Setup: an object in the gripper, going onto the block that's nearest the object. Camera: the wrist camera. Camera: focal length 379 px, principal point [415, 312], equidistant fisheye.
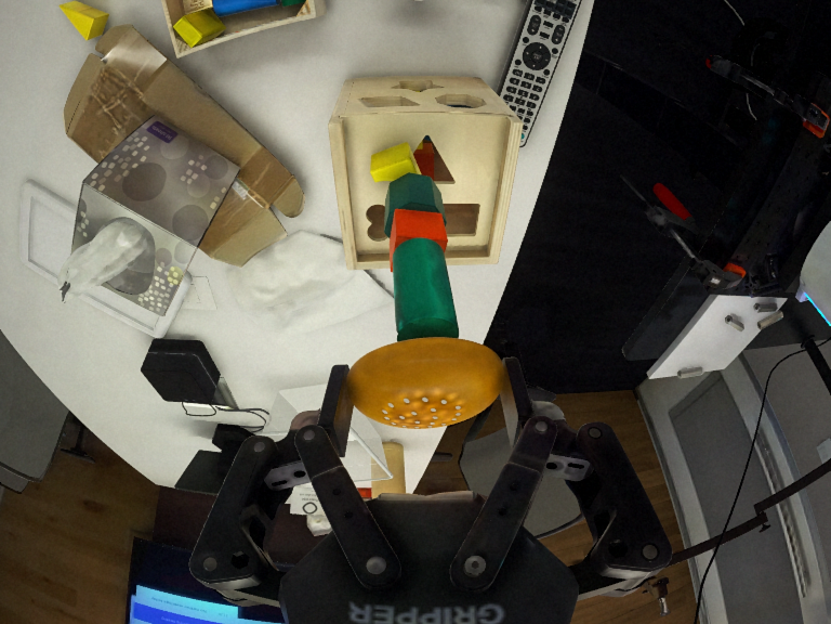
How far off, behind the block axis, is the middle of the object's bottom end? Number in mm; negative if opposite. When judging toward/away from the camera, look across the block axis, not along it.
+2.9
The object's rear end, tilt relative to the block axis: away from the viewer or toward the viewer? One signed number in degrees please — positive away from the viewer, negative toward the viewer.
+5
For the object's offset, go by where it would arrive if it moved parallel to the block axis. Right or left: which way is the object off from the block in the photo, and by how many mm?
Left, 3.6 mm
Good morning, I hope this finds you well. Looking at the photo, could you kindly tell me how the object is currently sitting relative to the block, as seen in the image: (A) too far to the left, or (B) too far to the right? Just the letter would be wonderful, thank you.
A
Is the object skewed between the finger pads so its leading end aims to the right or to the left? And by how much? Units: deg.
4° left
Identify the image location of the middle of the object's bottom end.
[425, 378]
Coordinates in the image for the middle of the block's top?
[428, 338]
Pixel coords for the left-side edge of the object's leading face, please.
[348, 385]
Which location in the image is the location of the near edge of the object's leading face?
[419, 335]
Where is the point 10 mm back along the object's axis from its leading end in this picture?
[427, 398]
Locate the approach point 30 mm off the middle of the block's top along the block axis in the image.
[434, 392]
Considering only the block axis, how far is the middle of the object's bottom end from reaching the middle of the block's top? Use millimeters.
20.2 mm
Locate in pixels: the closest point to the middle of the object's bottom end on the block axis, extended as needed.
[432, 373]
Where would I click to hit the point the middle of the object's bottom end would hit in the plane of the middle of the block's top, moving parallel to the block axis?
[421, 342]
